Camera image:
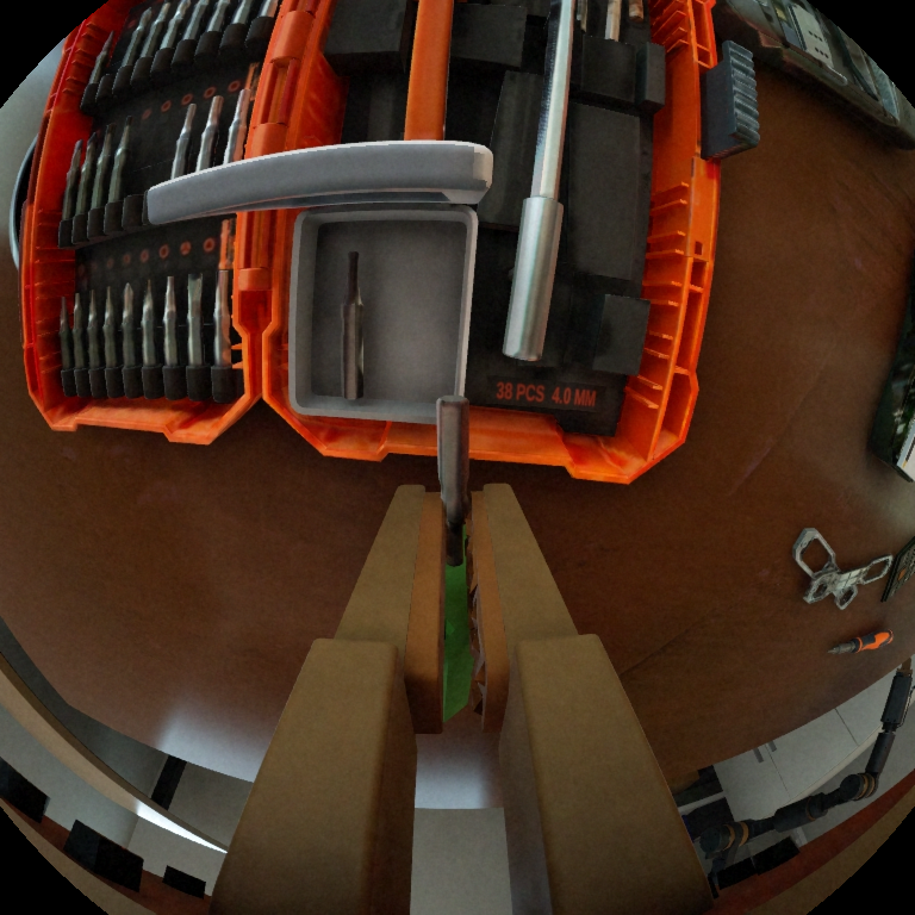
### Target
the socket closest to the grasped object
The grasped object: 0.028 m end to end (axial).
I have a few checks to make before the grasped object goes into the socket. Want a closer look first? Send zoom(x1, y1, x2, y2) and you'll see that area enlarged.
zoom(280, 380, 610, 710)
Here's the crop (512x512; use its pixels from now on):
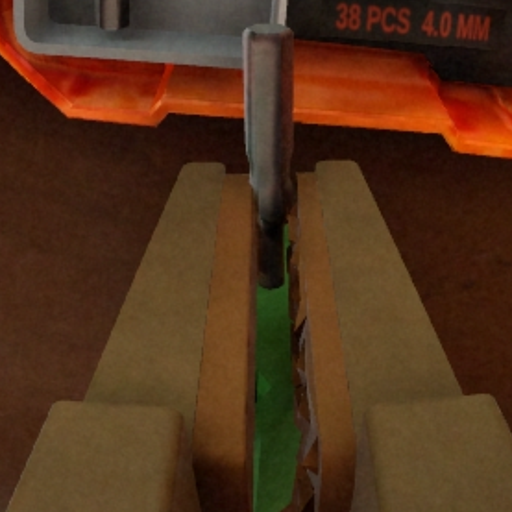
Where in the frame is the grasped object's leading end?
(271, 283)
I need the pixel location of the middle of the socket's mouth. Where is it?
(245, 386)
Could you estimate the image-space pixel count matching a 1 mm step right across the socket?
8.7
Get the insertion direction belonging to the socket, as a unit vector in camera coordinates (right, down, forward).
[-0.06, 0.92, 0.40]
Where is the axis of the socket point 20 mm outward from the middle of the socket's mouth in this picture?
(251, 248)
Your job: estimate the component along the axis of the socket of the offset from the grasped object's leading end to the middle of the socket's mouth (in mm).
13
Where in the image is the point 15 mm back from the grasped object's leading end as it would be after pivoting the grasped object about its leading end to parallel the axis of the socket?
(280, 160)
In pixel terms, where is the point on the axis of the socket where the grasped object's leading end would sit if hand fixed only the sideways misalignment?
(249, 305)
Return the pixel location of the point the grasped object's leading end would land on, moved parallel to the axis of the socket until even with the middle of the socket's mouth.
(265, 364)
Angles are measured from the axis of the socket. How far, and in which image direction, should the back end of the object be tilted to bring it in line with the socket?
4° to the right
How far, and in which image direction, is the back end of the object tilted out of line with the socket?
4° to the left
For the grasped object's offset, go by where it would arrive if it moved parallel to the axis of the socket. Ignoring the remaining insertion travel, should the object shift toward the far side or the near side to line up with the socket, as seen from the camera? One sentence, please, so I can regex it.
It should shift toward the near side.
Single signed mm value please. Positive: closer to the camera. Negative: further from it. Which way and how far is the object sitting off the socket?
-4
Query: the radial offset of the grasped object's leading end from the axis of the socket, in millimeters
4
